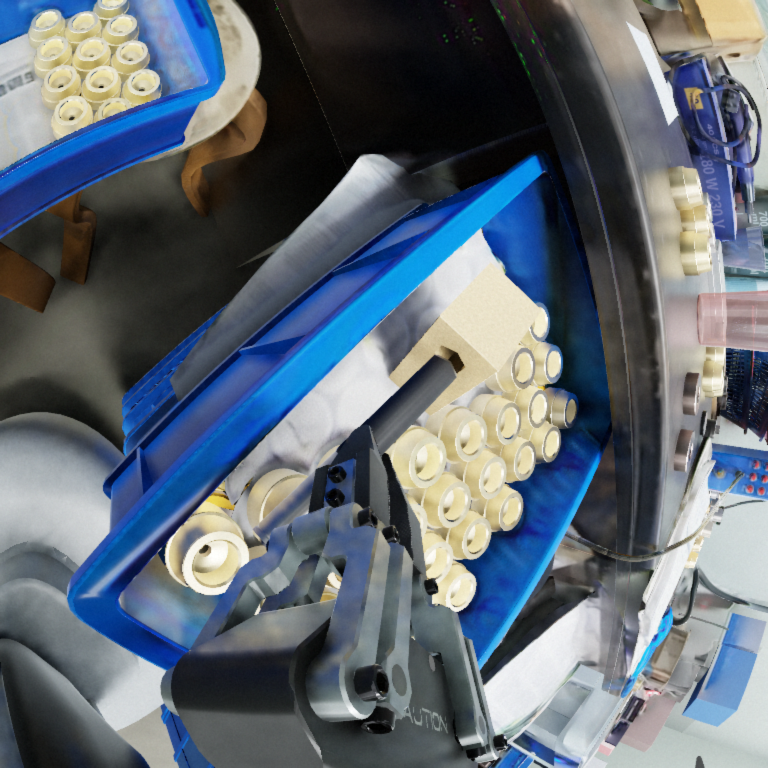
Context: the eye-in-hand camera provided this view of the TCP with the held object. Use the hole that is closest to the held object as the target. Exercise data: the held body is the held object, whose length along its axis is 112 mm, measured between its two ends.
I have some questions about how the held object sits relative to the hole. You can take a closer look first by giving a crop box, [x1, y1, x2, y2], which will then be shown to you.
[380, 330, 530, 480]
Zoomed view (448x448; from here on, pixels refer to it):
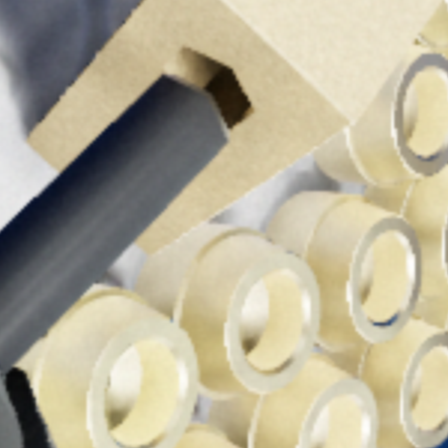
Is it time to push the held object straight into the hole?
Not yet. Swing the held object's tail end 4 degrees to the right, pivoting on its leading end. Move the held object 1.6 mm away from the viewer. Then guide it straight in.
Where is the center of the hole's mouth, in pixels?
x=208, y=88
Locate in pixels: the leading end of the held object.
x=192, y=109
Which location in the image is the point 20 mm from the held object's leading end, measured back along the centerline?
x=113, y=189
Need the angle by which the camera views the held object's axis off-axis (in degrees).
57
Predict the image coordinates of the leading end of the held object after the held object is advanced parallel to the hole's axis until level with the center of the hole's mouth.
x=213, y=85
